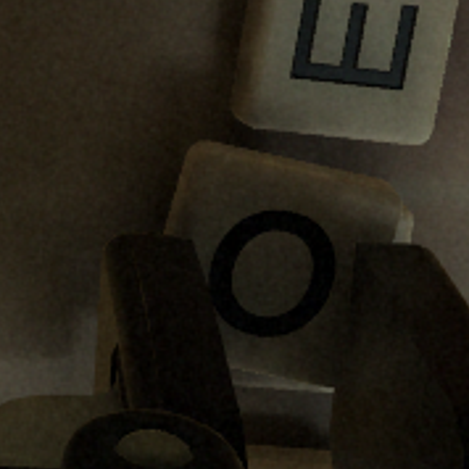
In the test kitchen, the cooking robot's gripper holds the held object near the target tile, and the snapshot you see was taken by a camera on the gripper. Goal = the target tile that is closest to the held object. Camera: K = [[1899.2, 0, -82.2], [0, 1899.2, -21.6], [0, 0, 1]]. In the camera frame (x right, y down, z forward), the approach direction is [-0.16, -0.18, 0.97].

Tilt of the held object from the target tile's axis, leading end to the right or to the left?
Right

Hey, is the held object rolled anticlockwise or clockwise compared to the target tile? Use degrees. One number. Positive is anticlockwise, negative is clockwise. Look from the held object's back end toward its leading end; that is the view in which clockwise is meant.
-5

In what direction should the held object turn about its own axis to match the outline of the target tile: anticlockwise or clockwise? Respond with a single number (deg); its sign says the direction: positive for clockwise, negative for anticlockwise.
-5

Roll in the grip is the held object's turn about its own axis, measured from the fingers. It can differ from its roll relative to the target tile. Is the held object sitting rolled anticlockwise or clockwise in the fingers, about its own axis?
Clockwise

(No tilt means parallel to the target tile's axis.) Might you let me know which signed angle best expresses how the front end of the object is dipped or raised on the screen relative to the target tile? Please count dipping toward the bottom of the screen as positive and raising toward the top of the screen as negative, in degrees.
-4°

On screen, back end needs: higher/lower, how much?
Higher, 4°

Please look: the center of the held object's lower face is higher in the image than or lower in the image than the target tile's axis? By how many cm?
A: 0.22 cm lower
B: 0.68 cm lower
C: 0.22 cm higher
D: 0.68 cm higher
D

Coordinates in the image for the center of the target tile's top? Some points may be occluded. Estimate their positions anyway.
(307, 297)

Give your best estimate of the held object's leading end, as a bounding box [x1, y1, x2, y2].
[133, 135, 397, 373]

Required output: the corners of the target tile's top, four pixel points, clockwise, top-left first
(227, 190), (420, 209), (384, 401), (193, 386)

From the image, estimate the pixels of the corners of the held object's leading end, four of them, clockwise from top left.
(190, 135), (397, 180), (335, 373), (133, 331)

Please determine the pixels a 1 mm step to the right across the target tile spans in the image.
10.2

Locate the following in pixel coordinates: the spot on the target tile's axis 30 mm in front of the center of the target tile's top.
(443, 429)

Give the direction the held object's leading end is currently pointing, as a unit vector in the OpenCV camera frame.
[-0.04, -0.25, 0.97]

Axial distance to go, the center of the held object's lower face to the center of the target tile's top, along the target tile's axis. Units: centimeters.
0.71 cm

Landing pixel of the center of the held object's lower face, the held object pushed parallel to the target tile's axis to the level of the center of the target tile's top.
(238, 231)
